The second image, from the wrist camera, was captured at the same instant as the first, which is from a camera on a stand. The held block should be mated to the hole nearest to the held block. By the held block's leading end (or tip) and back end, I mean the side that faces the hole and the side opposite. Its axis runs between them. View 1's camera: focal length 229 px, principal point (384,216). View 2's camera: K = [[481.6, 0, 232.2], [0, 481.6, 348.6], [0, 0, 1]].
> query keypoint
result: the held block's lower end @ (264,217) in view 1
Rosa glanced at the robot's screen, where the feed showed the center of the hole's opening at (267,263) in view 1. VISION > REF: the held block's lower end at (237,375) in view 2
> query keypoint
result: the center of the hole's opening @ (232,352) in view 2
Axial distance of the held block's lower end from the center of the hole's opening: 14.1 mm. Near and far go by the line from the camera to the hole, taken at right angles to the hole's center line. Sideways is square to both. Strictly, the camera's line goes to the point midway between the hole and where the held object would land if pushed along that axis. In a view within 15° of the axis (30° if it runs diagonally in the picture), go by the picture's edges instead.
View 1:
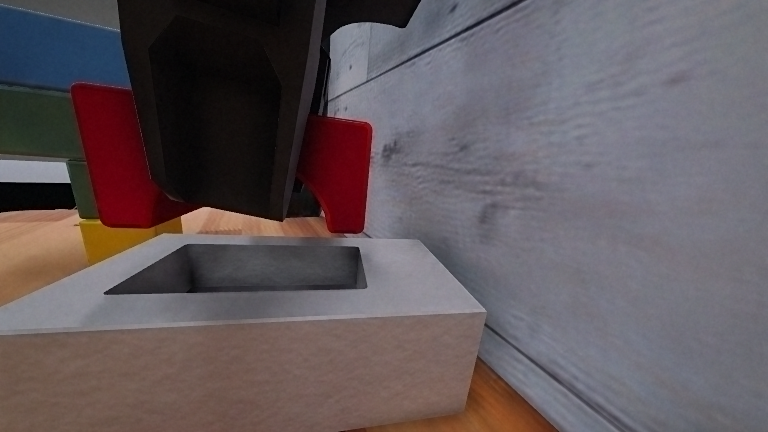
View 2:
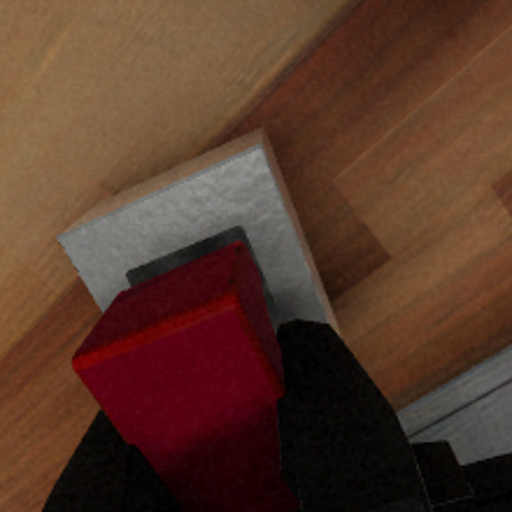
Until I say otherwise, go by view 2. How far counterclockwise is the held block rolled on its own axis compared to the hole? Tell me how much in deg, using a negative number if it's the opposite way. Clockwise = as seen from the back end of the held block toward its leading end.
1
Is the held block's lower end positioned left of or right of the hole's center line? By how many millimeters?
right, 1.9 mm
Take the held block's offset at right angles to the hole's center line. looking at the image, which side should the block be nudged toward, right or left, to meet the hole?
left
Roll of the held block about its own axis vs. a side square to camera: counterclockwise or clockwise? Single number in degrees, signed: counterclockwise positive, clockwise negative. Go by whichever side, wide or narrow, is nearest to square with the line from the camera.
29
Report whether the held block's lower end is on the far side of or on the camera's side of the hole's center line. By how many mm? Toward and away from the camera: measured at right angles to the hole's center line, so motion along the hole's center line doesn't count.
camera's side, 2.6 mm
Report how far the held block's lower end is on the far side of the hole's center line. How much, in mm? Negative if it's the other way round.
-2.6
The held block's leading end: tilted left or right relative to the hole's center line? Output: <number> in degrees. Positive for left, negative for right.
1
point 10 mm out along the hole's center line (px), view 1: (266,233)
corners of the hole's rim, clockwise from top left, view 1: (99,295), (186,243), (358,246), (368,289)
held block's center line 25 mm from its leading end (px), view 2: (230,448)
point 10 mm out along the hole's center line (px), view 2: (229,373)
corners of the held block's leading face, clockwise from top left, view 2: (117,291), (243,236), (339,446), (233,478)
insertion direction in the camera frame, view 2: [0.07, -0.50, 0.86]
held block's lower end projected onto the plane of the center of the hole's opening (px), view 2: (240,345)
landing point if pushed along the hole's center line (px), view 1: (265,259)
